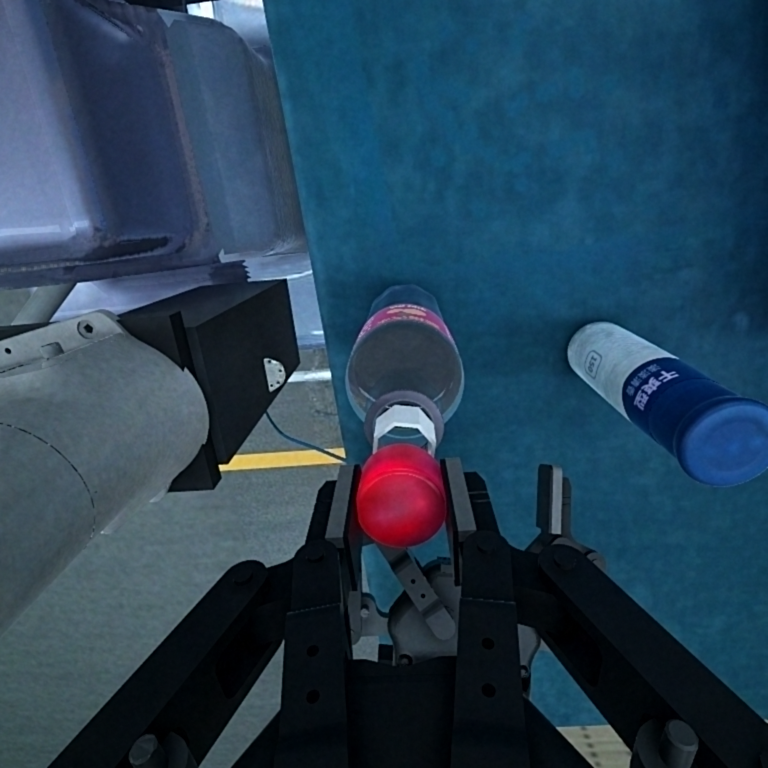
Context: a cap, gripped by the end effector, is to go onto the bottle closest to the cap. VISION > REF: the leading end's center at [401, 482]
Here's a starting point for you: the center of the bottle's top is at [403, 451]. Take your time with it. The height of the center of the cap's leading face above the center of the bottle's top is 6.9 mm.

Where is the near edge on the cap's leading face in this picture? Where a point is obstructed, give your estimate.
[402, 443]

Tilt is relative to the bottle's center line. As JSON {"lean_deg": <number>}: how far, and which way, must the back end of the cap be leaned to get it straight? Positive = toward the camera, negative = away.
{"lean_deg": -5.1}

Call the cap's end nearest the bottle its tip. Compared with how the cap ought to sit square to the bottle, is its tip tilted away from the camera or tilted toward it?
Away from the camera

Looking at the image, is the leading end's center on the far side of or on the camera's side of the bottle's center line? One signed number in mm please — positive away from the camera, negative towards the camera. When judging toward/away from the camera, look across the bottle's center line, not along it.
9

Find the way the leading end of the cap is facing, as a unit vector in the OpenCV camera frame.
[0.05, -0.26, 0.96]

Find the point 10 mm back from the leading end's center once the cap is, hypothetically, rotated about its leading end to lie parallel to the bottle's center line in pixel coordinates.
[401, 498]

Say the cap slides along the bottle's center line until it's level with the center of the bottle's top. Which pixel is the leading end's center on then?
[402, 472]

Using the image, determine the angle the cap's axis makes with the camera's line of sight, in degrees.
27.4

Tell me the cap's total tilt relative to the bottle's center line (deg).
5.1
